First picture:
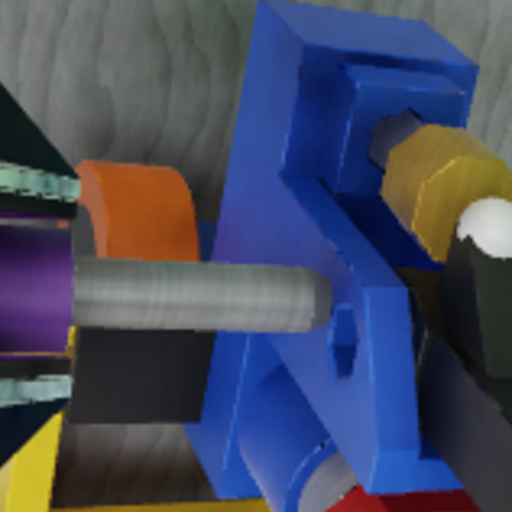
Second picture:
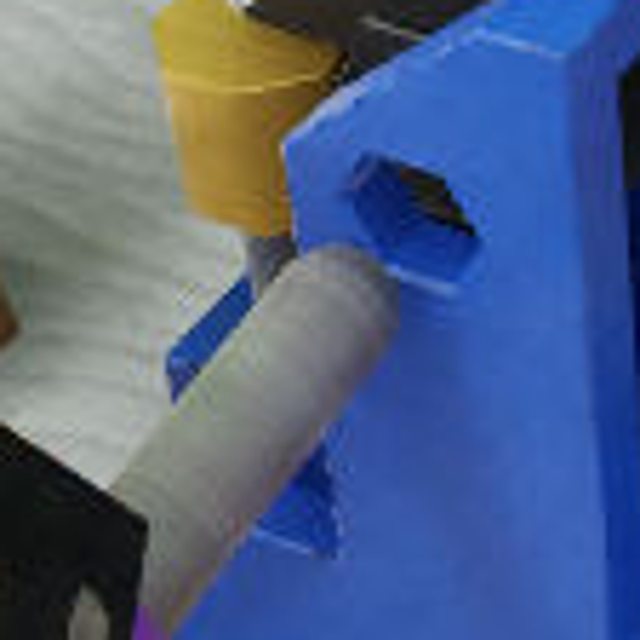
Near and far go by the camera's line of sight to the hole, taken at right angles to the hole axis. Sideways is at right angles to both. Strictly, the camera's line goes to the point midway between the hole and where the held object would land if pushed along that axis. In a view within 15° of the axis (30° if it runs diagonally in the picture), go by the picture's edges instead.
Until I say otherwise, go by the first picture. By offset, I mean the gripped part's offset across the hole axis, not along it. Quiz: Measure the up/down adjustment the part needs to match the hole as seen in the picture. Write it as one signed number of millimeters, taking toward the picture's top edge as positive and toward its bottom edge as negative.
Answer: -5.0 mm
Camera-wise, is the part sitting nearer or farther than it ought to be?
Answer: farther
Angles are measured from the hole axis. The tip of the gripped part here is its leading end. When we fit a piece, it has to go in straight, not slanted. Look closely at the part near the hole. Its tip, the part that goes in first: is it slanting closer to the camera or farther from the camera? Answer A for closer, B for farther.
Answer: A
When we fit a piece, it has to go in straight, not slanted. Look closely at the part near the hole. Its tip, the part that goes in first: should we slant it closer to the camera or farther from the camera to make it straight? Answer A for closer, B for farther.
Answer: B
